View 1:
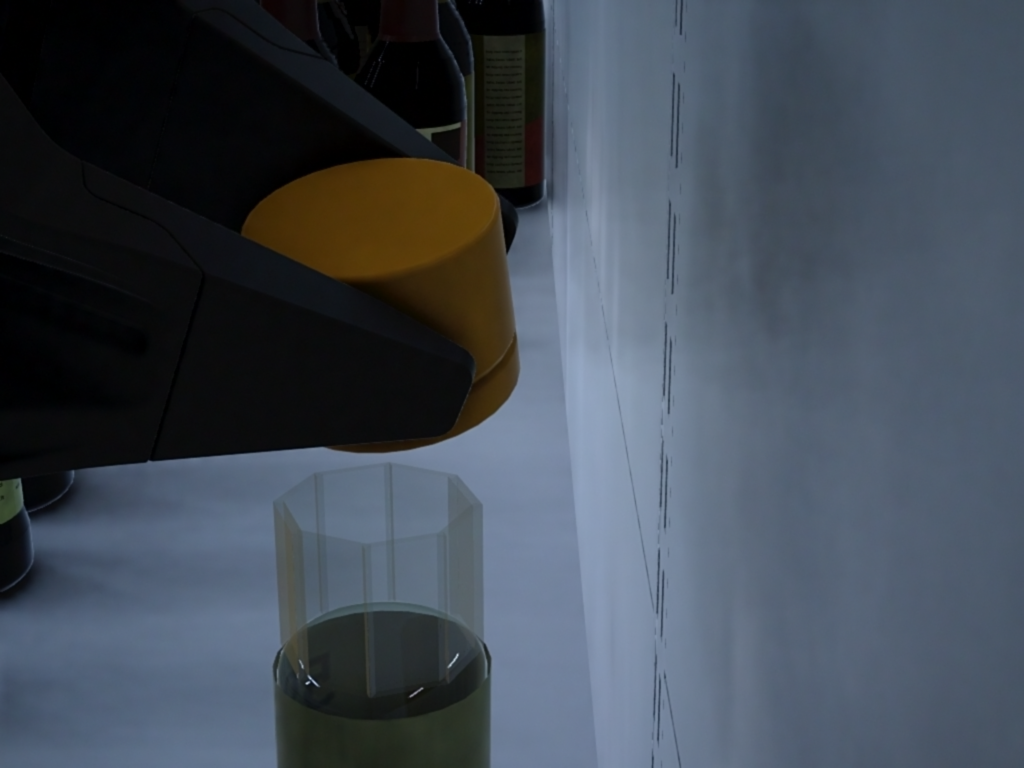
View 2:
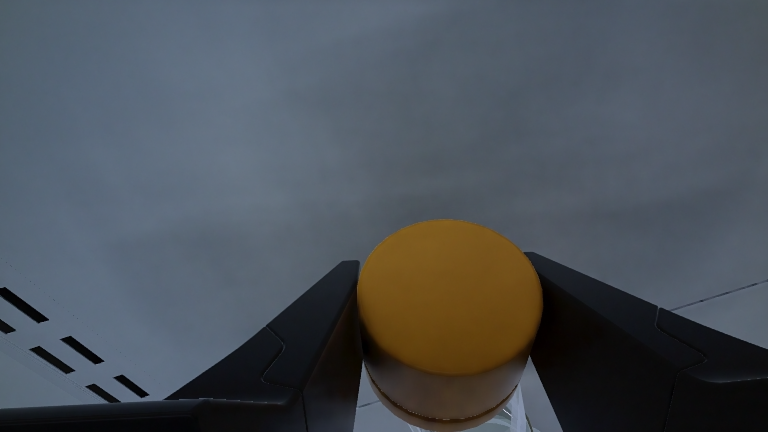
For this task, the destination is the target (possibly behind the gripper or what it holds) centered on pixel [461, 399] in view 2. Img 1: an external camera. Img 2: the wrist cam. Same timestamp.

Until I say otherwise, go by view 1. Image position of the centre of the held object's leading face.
(395, 382)

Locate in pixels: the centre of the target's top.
(376, 503)

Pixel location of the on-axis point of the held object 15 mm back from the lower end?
(379, 285)

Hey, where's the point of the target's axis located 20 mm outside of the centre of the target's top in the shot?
(372, 365)

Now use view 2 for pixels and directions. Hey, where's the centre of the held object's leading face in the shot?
(441, 352)

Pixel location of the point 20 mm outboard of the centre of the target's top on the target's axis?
(445, 357)

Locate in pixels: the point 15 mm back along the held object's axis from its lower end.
(445, 317)

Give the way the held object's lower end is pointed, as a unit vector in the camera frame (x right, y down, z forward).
[0.04, 0.67, 0.74]

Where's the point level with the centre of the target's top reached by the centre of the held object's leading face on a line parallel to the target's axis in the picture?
(455, 388)

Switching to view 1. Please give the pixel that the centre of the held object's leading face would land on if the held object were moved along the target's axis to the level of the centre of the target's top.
(398, 501)

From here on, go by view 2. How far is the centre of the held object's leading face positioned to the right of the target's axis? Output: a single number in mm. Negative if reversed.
0

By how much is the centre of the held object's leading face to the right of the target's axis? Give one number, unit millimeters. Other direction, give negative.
0

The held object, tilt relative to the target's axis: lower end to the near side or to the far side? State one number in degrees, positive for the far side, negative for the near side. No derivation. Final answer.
7

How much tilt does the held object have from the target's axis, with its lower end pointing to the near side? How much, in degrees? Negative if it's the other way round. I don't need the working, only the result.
-7

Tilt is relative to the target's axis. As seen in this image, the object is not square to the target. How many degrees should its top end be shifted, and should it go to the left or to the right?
12 degrees, to the left

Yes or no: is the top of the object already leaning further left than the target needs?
no

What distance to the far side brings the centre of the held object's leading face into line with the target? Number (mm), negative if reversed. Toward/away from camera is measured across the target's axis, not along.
-3

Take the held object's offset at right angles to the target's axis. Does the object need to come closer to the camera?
Yes.
